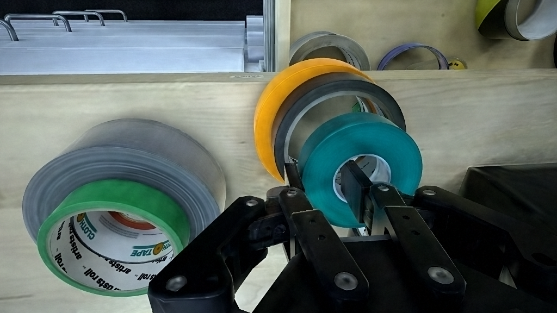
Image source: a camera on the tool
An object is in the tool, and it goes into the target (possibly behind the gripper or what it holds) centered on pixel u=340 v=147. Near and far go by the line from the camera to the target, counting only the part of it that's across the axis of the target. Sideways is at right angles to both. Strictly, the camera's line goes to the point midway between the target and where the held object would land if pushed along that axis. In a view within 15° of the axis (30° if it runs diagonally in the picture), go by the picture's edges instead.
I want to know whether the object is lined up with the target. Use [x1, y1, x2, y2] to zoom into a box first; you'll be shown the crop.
[270, 80, 460, 270]
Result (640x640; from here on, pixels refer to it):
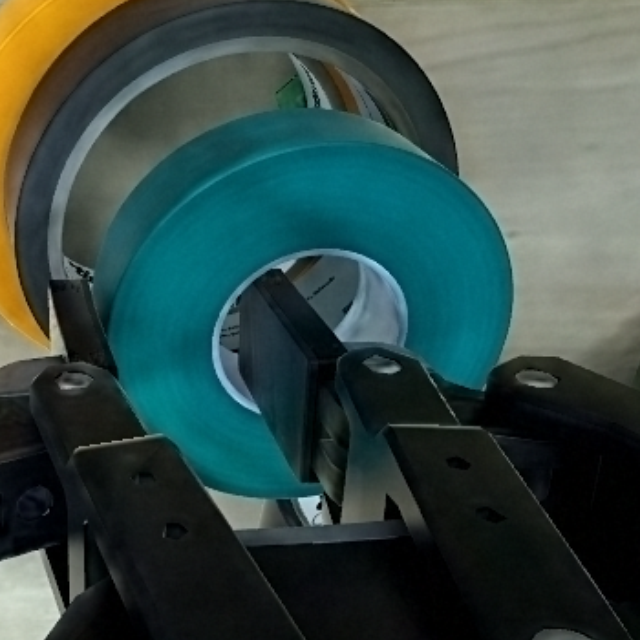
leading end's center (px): [276, 286]
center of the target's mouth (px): [237, 227]
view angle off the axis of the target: 33°
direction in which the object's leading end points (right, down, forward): [-0.06, -0.43, 0.90]
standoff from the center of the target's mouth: 17 mm
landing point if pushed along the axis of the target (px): [249, 244]
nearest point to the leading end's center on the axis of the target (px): [263, 268]
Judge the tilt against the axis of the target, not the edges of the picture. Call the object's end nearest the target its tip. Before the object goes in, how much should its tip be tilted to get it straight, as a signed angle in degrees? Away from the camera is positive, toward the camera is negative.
-4°
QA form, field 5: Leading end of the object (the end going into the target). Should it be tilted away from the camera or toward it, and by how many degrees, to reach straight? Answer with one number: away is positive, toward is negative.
-4°
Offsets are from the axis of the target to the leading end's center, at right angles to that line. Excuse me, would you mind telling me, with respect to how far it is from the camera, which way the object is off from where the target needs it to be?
Too far from the camera
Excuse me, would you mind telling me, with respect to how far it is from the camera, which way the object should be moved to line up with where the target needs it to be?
Nearer the camera
